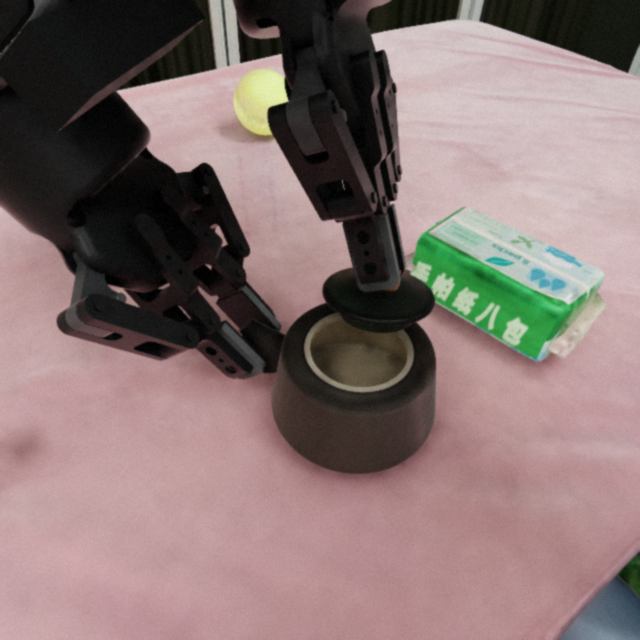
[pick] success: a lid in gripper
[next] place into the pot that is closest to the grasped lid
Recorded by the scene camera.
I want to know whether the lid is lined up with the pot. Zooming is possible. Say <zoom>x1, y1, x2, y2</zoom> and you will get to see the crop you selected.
<zoom>280, 230, 480, 430</zoom>
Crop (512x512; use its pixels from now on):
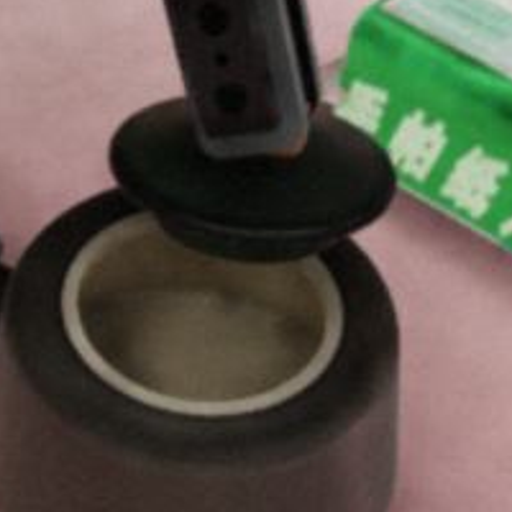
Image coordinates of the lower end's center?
x=245, y=210
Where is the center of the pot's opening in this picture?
x=202, y=301
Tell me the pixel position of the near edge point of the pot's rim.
x=188, y=401
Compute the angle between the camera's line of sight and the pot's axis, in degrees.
42°
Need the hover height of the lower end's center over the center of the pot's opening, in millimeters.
13.8 mm
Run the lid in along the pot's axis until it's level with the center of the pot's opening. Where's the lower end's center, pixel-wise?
x=239, y=254
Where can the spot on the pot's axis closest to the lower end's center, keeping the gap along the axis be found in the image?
x=206, y=257
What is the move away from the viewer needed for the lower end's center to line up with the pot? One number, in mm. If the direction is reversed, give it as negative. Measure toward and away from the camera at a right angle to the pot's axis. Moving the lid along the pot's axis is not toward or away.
-15.5
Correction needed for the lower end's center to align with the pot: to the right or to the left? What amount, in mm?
left, 6.8 mm
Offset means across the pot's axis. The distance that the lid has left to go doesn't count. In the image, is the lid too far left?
No
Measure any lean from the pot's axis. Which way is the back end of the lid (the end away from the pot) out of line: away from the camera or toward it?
Away from the camera
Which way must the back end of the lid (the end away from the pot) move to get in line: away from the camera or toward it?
Toward it
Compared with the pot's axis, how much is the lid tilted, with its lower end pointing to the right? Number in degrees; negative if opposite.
-1
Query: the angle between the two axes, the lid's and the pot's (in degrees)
13°
